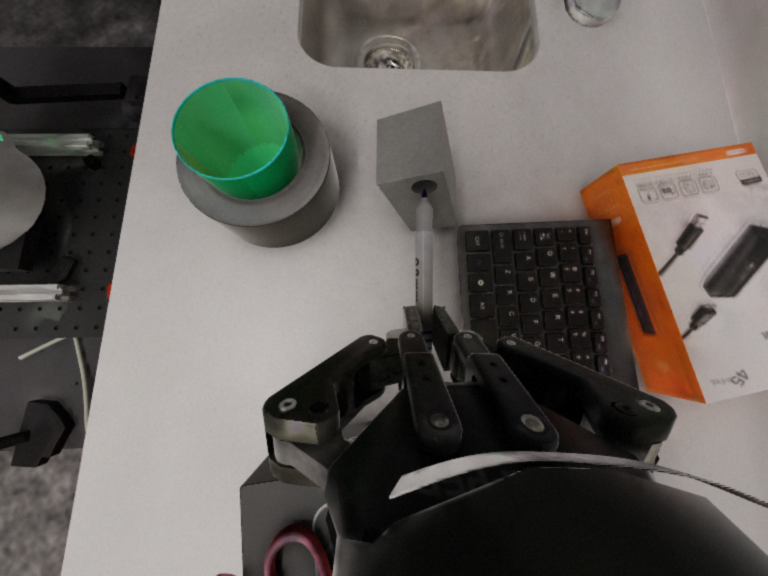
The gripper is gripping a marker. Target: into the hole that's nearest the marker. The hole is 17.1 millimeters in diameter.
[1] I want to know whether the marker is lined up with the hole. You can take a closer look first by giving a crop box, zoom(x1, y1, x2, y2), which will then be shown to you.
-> zoom(360, 160, 470, 270)
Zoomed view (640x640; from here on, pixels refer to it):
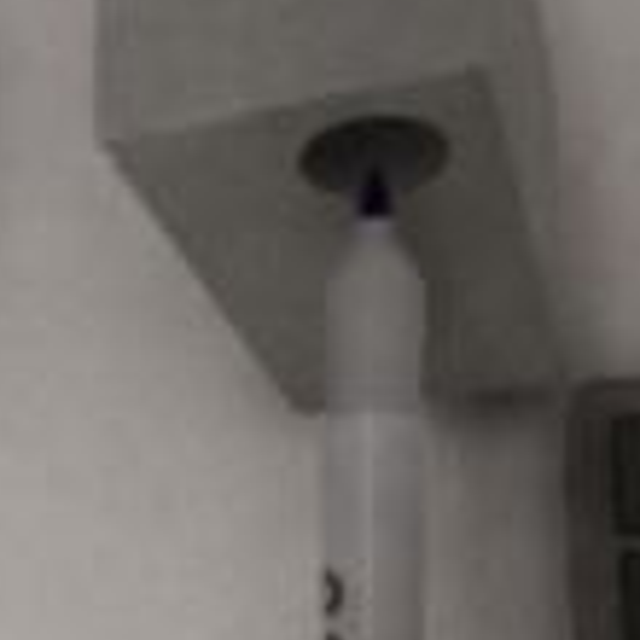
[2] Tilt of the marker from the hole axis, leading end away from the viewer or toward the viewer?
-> Toward
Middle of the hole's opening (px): [374, 158]
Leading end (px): [374, 165]
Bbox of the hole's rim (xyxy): [299, 115, 450, 197]
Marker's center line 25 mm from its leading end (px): [374, 382]
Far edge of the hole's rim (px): [375, 197]
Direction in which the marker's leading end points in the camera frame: [0.01, -1.00, 0.05]
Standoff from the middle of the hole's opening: 1.0 mm
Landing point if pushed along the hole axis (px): [374, 157]
